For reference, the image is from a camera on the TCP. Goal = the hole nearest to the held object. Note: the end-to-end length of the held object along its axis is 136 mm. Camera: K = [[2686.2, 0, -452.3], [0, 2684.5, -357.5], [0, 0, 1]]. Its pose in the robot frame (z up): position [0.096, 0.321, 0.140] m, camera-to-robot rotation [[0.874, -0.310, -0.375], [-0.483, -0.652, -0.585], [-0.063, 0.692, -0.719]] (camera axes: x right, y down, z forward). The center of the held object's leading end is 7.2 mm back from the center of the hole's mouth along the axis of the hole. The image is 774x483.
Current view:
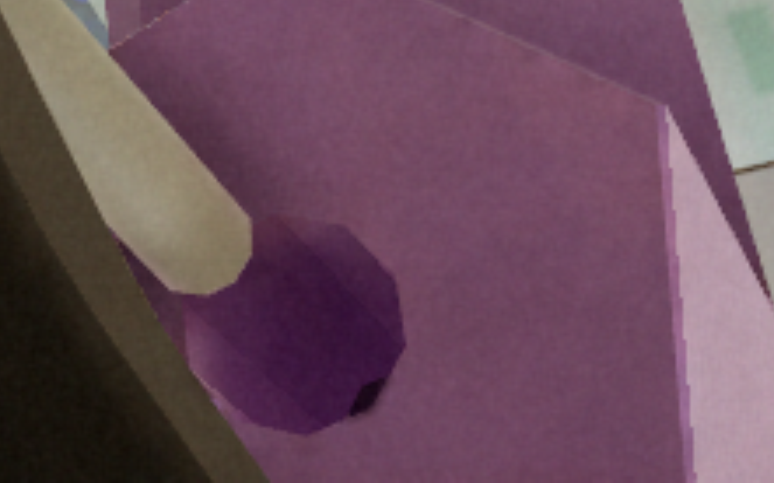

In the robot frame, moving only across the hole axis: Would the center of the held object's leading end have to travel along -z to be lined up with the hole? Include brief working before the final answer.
Move right ≈ 1.8 mm, along [1.00, -0.02, 0.07]
Move toward the bottom of the picture ≈ 1.8 mm, along [-0.07, -0.25, 0.97]
z: 1.8 × 0.07 + 1.8 × 0.97 = 1.9 mm
=> No
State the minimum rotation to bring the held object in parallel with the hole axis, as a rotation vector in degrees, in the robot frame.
[11, 1, -4]
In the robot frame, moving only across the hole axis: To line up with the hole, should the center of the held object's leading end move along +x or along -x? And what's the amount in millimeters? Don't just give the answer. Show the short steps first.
Move right ≈ 1.8 mm, along [1.00, -0.02, 0.07]
Move toward the bottom of the picture ≈ 1.8 mm, along [-0.07, -0.25, 0.97]
x: 1.8 × 1.0 + 1.8 × -0.07 = 1.7 mm
=> 1.7 mm +x
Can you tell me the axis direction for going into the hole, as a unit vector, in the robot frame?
[0.00, -0.97, -0.25]
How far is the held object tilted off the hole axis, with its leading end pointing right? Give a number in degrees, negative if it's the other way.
+5
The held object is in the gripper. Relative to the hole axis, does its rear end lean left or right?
Left
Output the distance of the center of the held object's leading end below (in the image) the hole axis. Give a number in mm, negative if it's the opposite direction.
-1.8
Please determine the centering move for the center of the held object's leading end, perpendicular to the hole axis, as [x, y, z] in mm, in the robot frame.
[1.7, -0.5, 1.9]
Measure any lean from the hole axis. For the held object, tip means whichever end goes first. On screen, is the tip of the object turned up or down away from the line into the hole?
down
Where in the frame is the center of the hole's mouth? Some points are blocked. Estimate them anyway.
[291, 322]
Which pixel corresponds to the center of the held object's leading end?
[206, 251]
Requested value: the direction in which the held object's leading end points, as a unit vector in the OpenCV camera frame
[0.55, 0.58, 0.60]
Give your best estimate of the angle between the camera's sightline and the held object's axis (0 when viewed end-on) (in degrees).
35
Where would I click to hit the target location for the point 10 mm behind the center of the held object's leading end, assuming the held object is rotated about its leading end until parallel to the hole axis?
[140, 187]
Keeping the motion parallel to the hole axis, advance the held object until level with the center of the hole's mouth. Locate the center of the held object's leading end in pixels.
[249, 292]
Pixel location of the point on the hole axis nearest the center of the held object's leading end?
[249, 281]
